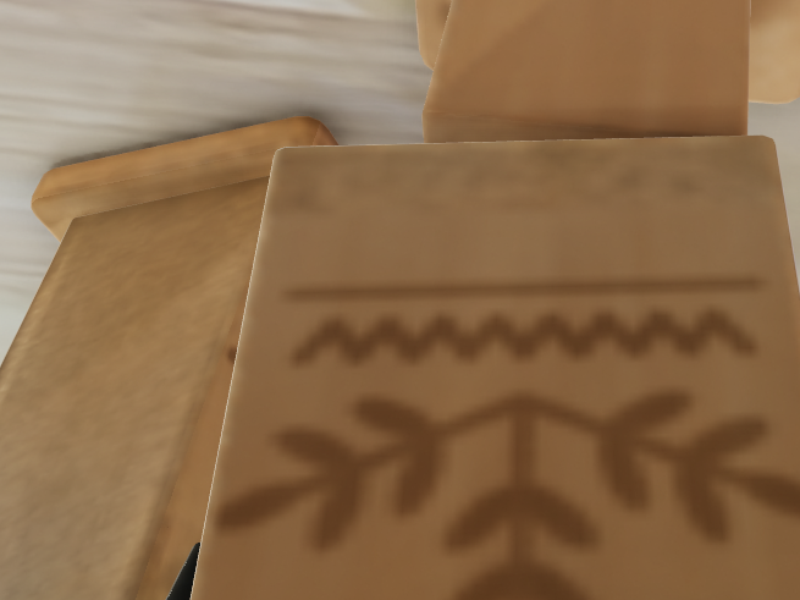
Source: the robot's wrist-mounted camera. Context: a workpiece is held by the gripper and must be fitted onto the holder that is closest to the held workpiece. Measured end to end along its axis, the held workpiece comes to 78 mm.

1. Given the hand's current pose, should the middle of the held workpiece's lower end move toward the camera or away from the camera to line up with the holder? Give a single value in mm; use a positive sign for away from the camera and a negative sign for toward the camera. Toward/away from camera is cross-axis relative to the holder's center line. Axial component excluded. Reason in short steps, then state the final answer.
Leading end at [536, 294], holder at [578, 234]
Gap along the axis ≈ 11.5 mm
Pushed straight on, it lands at [550, 204]
Its miss has a component of 24.8 px toward the camera
Scale that way ≈ 6.52 px/mm
Offset = 24.8 / 6.52 = 3.8 mm
=> 3.8
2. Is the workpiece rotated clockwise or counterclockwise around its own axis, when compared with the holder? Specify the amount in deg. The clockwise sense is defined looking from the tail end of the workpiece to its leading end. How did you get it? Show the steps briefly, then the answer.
Across its leading end, its midline runs from [314, 300] to [759, 287]
Matched to the holder, that would run from [312, 293] to [758, 294]
So it's rolled about 3° counterclockwise
=> counterclockwise, 3°
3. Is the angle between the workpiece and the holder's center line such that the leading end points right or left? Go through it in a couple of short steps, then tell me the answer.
Leading end at [536, 294]
20 mm back along its center line: [535, 481]
If it were straight, that would be at [507, 478]
The difference has a component of 28.4 px right
At about 11.81 px/mm, that's 28.4 / 11.81 = 2.4 mm
Its tail end leans asin(2.4 / 20) = 7° that way, so its leading end points left
=> left
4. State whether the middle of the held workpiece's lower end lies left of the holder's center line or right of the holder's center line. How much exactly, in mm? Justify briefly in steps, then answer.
Leading end at [536, 294], holder at [578, 234]
Gap along the axis ≈ 11.5 mm
Pushed straight on, it lands at [550, 204]
Its miss has a component of 32.2 px left
Scale that way ≈ 9.82 px/mm
Offset = 32.2 / 9.82 = 3.3 mm
=> left, 3.3 mm
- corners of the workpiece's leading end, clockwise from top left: [271, 144], [777, 128], [745, 412], [347, 424]
